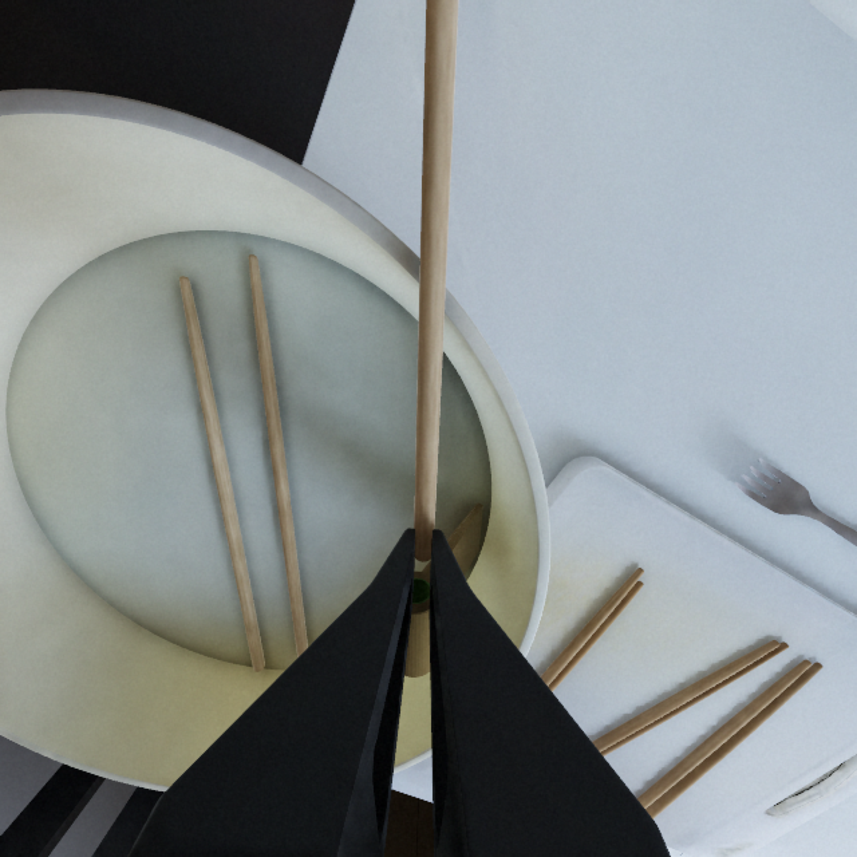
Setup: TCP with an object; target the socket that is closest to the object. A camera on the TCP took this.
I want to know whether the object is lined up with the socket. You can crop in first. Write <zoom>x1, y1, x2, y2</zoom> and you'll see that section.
<zoom>310, 460, 490, 640</zoom>
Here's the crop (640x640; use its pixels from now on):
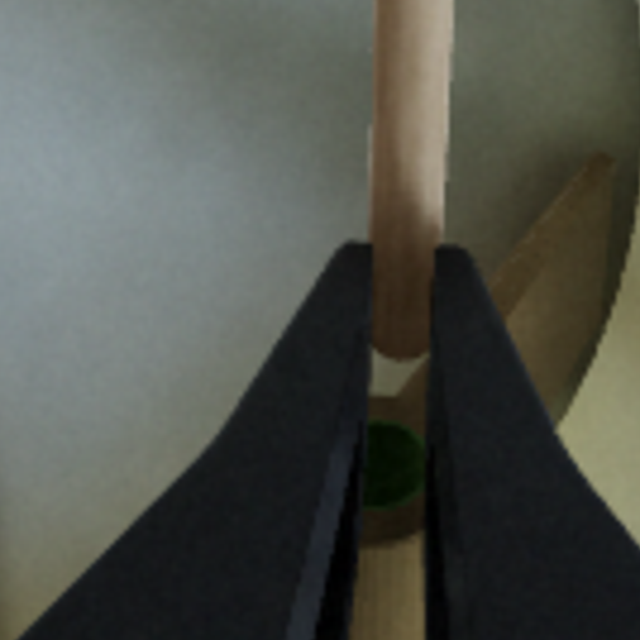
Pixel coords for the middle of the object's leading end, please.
[401, 340]
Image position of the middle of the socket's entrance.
[374, 462]
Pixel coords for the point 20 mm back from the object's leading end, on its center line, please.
[407, 159]
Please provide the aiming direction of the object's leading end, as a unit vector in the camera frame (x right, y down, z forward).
[-0.03, 0.95, 0.30]
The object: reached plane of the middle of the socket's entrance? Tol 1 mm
No
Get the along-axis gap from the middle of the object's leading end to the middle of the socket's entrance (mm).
15.1
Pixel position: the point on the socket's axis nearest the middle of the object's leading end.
[377, 339]
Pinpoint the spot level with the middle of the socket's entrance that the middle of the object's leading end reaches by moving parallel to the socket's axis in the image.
[397, 464]
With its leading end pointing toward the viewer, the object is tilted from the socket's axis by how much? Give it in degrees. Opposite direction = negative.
0
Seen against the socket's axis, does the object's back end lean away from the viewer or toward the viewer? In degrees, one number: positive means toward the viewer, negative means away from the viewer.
0
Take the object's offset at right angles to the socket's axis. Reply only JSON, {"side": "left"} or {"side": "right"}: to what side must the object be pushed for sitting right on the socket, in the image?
{"side": "left"}
